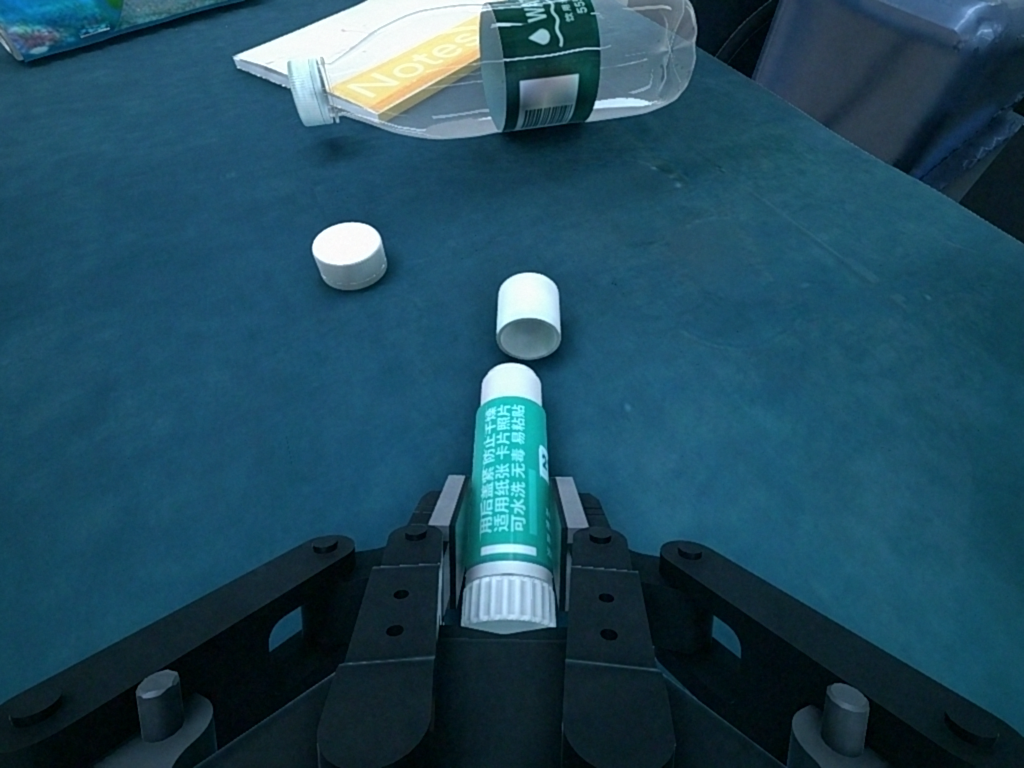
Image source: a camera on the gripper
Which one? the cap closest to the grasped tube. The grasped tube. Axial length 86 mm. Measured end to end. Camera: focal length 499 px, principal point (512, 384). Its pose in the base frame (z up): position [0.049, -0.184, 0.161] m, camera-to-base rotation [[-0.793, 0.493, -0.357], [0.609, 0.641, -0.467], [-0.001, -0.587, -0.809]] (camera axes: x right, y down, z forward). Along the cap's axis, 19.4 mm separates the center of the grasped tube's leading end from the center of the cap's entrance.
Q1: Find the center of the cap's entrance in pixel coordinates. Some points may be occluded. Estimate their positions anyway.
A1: (528, 339)
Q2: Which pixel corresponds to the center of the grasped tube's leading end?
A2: (511, 380)
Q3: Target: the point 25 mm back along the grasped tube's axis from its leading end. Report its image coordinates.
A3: (510, 436)
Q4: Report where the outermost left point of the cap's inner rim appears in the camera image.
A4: (500, 339)
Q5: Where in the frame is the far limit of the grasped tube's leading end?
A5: (511, 395)
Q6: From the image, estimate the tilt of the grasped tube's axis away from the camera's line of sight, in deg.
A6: 49.4
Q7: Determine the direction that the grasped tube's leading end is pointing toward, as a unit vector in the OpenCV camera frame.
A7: [0.01, -0.76, 0.65]
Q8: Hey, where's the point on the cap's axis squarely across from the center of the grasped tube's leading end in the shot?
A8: (528, 379)
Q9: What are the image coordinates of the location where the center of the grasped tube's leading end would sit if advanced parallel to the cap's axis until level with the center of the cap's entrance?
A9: (512, 340)
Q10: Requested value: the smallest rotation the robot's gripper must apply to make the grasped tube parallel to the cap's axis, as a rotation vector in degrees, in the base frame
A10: [-3, 3, -1]
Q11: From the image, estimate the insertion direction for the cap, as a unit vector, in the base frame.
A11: [-0.62, -0.78, 0.00]
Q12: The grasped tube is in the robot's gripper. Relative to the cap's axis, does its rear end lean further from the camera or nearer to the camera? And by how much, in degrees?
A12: 4.2 deg nearer
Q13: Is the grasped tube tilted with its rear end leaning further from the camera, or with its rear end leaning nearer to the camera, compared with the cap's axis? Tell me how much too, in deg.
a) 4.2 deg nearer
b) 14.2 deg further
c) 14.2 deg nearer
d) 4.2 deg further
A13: a
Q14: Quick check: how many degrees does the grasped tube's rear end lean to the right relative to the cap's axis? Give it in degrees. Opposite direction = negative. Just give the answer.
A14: 0.7
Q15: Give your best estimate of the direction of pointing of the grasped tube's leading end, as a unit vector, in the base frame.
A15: [-0.61, -0.79, -0.07]
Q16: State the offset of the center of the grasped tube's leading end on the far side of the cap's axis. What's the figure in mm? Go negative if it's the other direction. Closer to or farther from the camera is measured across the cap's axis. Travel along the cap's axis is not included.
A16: 0.3
